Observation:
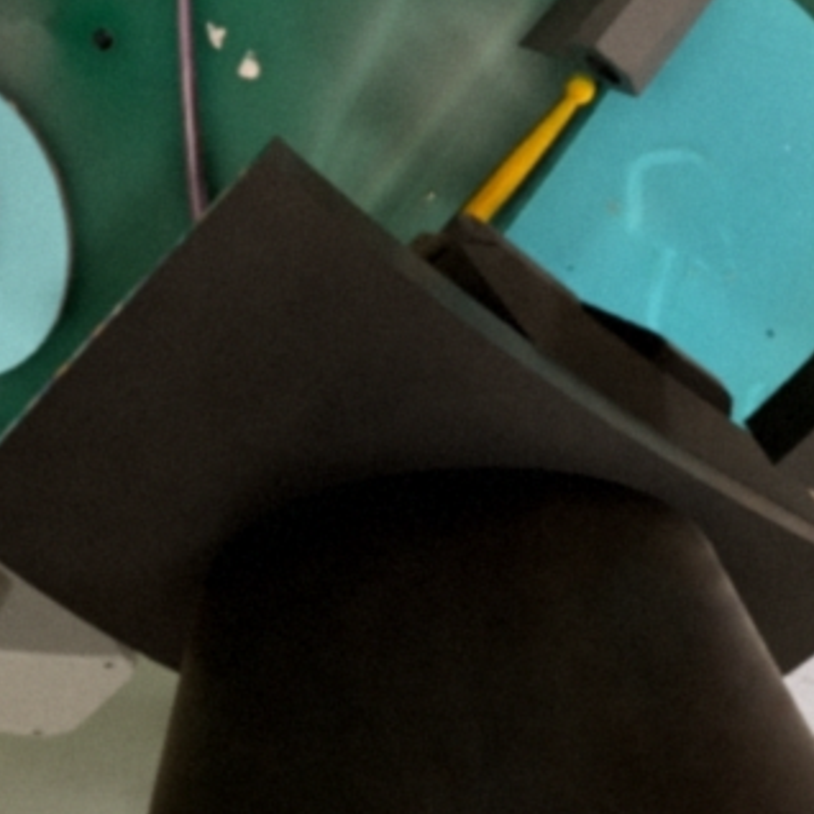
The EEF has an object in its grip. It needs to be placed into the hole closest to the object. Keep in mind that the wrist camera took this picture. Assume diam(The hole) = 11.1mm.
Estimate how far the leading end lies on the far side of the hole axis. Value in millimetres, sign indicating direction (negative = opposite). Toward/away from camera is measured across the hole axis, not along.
-4.5
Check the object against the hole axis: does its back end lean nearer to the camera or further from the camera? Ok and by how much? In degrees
1.0° further
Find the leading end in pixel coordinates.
(588, 76)
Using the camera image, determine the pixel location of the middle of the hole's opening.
(603, 69)
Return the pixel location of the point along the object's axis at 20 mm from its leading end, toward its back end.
(534, 141)
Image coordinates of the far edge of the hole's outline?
(599, 74)
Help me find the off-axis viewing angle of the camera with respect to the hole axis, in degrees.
73.8
